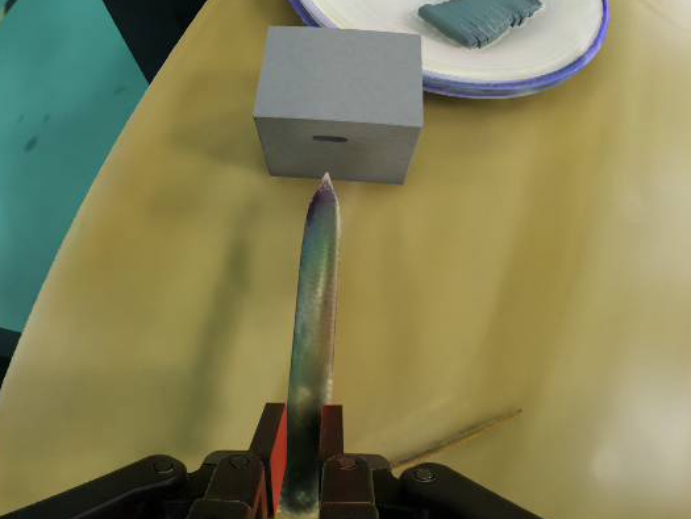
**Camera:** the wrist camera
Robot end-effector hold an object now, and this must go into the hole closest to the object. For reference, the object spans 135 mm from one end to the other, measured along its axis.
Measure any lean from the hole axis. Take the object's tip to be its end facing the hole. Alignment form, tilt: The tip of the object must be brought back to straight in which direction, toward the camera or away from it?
The tip must be brought back 9° toward the camera.

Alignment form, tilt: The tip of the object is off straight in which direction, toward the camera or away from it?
The tip is off straight by 9° away from the camera.

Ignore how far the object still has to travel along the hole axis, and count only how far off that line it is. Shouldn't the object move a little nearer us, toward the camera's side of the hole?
Yes

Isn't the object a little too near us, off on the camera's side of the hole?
No

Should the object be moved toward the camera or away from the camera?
toward the camera
